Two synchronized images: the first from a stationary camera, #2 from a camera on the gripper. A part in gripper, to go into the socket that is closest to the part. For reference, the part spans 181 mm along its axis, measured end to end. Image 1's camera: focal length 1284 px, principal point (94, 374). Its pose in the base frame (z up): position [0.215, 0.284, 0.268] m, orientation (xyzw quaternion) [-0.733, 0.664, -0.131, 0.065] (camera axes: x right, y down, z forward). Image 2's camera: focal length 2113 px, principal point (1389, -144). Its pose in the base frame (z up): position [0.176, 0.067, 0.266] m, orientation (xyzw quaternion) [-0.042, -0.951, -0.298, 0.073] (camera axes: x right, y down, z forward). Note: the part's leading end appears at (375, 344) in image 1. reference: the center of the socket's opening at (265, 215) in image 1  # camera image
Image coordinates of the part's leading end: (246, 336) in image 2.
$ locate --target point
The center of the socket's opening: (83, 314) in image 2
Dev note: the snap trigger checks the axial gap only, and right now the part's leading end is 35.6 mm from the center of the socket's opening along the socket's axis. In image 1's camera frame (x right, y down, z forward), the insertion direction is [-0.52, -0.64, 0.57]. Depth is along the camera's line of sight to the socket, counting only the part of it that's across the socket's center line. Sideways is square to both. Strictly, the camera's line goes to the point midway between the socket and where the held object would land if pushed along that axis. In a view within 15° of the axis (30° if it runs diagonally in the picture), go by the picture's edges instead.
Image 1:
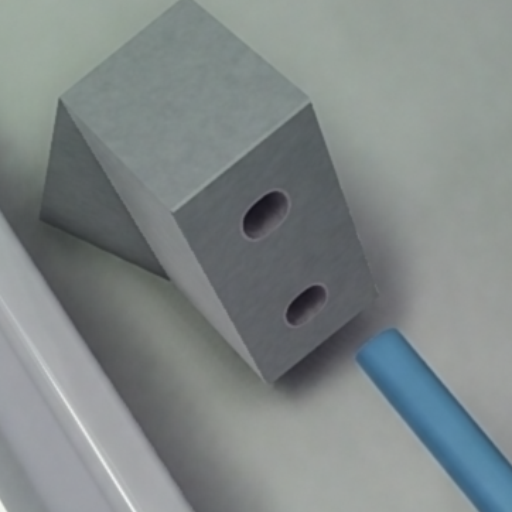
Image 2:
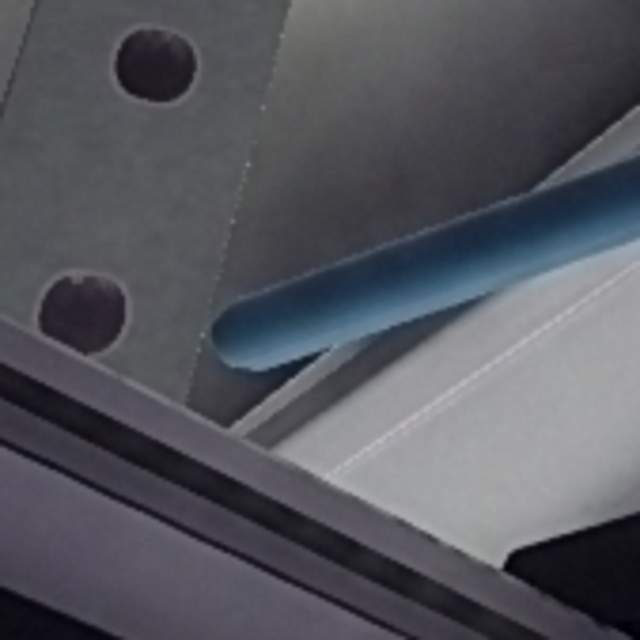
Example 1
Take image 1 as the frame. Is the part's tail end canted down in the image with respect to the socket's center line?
yes

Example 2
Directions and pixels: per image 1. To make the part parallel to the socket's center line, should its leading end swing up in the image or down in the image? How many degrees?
down, 6 degrees

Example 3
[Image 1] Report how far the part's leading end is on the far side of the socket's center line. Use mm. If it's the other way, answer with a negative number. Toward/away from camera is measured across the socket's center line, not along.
-8

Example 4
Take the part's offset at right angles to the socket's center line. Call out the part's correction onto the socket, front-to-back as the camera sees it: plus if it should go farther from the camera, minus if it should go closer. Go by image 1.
+8 mm

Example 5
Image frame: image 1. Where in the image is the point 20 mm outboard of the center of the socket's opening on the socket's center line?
(341, 287)

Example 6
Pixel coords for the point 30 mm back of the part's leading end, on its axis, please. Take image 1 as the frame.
(507, 503)

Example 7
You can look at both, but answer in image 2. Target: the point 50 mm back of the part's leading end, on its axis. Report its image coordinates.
(546, 229)

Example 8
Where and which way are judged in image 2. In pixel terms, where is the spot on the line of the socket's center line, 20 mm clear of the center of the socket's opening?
(159, 283)

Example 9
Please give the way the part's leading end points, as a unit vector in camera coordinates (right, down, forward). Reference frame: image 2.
[-0.82, 0.31, 0.48]

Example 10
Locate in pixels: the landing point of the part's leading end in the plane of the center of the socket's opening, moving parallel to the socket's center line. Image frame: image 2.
(103, 386)

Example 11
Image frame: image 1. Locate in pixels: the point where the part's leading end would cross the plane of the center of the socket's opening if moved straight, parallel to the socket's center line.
(233, 206)
